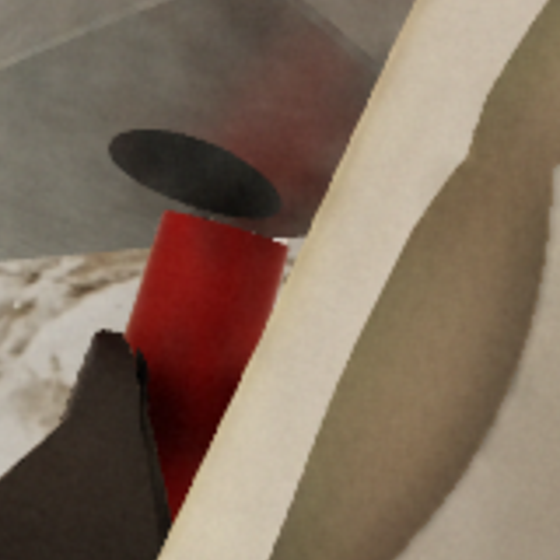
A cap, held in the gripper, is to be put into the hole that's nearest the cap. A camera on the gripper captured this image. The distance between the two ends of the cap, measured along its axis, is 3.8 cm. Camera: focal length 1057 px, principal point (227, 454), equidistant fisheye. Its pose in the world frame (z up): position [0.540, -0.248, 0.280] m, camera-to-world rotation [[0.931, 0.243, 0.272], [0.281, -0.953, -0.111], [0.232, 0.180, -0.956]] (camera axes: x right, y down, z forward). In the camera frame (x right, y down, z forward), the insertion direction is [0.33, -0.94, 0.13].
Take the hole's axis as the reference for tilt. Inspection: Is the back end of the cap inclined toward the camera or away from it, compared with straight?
The back end is inclined 15.4° away from the camera.
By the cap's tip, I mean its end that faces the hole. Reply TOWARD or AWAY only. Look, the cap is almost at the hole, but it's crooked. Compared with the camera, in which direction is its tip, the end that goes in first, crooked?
TOWARD
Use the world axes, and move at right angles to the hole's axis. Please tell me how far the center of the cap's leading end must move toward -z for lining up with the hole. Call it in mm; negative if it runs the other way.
-2.9
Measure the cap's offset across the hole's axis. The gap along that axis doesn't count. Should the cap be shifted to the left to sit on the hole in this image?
Yes
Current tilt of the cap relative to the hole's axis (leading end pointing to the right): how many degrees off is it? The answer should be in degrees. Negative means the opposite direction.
-4.1
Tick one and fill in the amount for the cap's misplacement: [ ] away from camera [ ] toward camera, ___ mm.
Away from camera, 4.1 mm
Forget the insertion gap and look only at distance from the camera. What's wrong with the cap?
Too far from the camera.
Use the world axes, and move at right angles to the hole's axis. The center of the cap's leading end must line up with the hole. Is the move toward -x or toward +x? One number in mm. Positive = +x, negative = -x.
-6.2
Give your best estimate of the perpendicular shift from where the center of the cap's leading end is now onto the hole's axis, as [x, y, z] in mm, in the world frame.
[-6.2, 1.3, 2.9]
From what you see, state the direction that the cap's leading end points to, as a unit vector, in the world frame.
[-0.01, 1.00, 0.03]
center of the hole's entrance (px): (194, 175)
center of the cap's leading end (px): (226, 228)
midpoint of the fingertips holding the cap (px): (174, 386)
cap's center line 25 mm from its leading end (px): (167, 431)
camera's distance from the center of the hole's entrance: 12.2 cm
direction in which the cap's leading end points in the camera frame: [0.28, -0.95, -0.14]
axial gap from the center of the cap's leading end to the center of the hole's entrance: 3.3 mm
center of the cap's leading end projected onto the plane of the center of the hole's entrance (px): (235, 204)
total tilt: 15.9°
